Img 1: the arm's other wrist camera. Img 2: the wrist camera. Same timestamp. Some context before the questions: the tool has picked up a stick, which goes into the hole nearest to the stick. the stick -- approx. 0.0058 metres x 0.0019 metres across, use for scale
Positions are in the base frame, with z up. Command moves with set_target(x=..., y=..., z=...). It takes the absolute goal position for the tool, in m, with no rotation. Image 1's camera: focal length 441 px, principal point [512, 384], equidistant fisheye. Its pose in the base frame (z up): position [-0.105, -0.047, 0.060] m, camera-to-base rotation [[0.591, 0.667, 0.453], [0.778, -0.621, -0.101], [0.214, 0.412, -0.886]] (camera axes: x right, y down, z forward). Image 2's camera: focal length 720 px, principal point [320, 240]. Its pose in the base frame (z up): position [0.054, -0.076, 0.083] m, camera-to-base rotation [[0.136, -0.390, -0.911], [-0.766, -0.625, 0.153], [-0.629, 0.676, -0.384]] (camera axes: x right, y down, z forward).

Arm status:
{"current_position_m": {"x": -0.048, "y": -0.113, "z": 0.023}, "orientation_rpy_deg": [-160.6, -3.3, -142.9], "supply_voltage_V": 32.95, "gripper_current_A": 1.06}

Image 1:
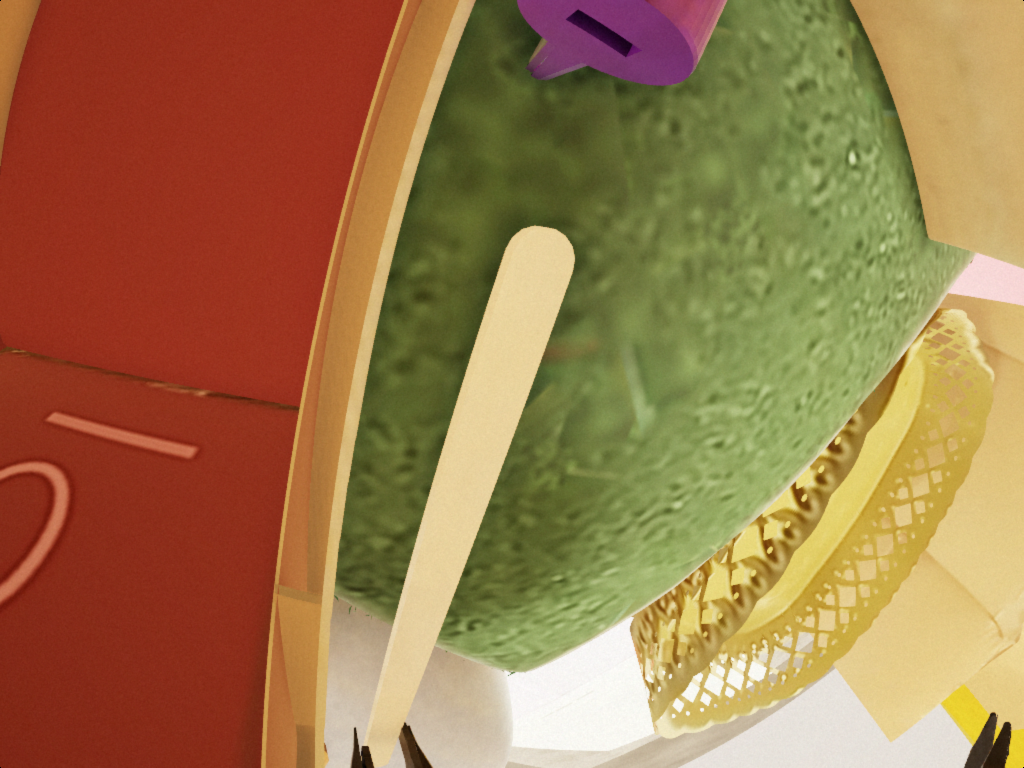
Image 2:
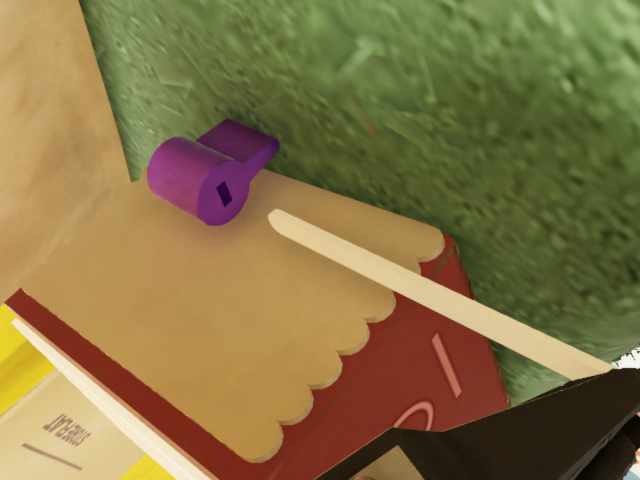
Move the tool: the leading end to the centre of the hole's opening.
set_target(x=-0.060, y=-0.097, z=0.021)

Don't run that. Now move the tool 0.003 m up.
set_target(x=-0.048, y=-0.113, z=0.026)
